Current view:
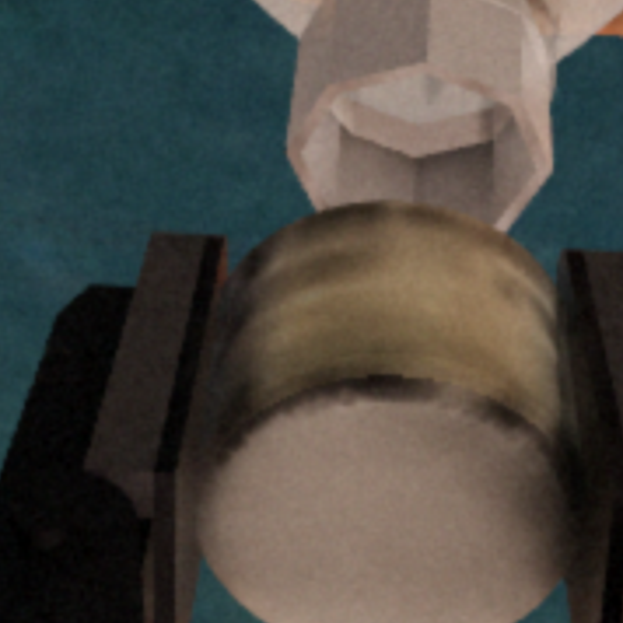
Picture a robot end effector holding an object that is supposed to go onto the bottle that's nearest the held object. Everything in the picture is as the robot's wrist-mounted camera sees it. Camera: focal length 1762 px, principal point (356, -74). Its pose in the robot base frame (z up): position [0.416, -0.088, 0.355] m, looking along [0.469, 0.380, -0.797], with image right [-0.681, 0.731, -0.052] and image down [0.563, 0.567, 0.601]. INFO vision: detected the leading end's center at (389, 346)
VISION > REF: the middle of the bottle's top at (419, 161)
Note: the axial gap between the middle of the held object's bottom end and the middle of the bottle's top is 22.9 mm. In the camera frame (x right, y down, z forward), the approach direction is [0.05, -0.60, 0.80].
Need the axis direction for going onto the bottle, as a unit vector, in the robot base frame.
[0.00, 0.00, -1.00]
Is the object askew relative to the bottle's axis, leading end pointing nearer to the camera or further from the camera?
Further
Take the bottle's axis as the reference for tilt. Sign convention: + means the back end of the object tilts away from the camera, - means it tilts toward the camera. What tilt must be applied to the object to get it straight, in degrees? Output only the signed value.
+10
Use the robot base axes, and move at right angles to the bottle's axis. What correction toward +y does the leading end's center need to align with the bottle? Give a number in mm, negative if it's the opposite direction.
1.1
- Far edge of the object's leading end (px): (385, 481)
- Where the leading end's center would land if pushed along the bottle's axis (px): (397, 165)
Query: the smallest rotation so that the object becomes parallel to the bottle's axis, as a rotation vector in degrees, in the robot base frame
[-5, 8, 0]
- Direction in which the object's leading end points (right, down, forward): [0.02, -0.46, 0.89]
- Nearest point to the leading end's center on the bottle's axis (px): (412, 343)
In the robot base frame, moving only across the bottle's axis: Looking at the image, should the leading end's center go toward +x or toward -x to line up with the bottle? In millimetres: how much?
1.9 mm -x
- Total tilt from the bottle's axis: 10°
